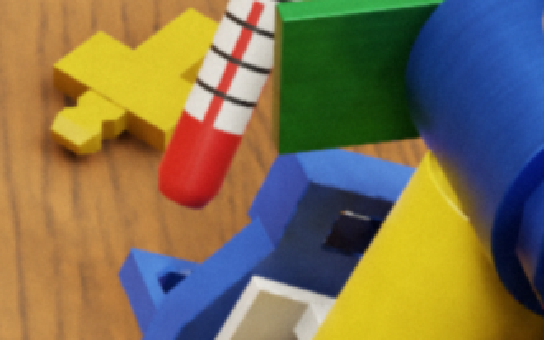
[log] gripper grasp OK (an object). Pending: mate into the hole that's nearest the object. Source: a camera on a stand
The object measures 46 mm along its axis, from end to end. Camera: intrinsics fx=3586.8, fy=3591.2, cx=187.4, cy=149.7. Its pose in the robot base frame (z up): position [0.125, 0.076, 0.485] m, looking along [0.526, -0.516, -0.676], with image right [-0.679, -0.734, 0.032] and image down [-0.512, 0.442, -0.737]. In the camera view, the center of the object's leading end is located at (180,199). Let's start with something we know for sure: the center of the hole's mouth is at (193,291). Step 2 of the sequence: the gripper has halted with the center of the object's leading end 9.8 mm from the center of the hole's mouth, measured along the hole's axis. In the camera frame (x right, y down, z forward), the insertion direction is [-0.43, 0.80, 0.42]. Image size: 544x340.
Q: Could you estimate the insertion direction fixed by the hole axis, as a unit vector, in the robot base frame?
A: [0.10, 0.45, -0.89]
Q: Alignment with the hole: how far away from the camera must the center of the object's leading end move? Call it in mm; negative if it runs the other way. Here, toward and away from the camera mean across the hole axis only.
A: -3
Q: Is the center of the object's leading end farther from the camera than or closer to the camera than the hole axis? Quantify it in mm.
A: farther, 3 mm
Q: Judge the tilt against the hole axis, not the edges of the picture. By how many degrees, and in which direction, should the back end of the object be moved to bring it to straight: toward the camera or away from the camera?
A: 13°, toward the camera
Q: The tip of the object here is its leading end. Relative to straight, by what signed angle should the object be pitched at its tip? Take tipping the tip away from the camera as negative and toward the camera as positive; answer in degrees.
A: -13°
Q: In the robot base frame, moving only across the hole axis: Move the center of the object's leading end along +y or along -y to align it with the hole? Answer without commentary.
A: -y
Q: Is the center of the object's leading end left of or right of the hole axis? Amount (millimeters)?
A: left, 8 mm
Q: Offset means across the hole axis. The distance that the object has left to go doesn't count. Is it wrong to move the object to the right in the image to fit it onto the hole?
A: No
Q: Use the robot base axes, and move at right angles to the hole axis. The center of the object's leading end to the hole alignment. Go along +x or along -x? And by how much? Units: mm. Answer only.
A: -x, 8 mm
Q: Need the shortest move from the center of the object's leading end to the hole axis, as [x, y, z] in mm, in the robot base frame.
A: [-8.0, -0.9, -1.4]
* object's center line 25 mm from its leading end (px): (252,33)
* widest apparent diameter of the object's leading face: 57 px
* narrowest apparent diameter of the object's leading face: 13 px
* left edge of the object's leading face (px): (154,187)
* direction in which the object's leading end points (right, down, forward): [-0.39, 0.90, 0.21]
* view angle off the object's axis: 77 degrees
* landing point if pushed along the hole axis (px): (149,256)
